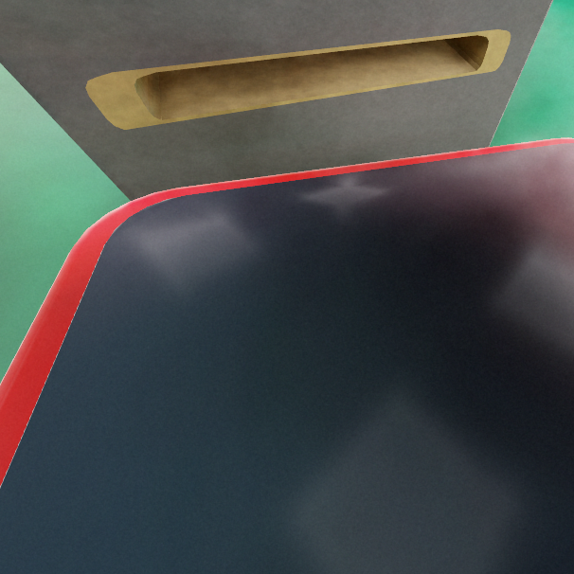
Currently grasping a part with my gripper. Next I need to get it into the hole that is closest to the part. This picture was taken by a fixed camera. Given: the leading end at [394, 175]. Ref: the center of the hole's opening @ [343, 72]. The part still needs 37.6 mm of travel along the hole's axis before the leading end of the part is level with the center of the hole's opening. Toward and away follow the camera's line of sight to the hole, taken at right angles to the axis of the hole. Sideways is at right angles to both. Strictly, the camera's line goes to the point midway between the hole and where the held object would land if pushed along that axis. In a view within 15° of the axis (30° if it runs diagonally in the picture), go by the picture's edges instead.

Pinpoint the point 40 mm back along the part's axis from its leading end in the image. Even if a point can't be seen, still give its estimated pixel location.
[545, 428]

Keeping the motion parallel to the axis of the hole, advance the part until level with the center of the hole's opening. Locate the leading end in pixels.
[328, 66]

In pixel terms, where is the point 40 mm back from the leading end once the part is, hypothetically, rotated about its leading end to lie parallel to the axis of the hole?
[544, 422]

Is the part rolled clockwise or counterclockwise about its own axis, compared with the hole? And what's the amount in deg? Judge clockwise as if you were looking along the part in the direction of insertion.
Clockwise, 2°

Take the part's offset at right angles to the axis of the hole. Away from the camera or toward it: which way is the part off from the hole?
toward

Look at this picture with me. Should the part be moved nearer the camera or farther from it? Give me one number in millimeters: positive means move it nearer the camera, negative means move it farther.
-3 mm

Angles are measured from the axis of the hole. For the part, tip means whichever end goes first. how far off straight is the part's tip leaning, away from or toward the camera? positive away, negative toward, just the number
+12°
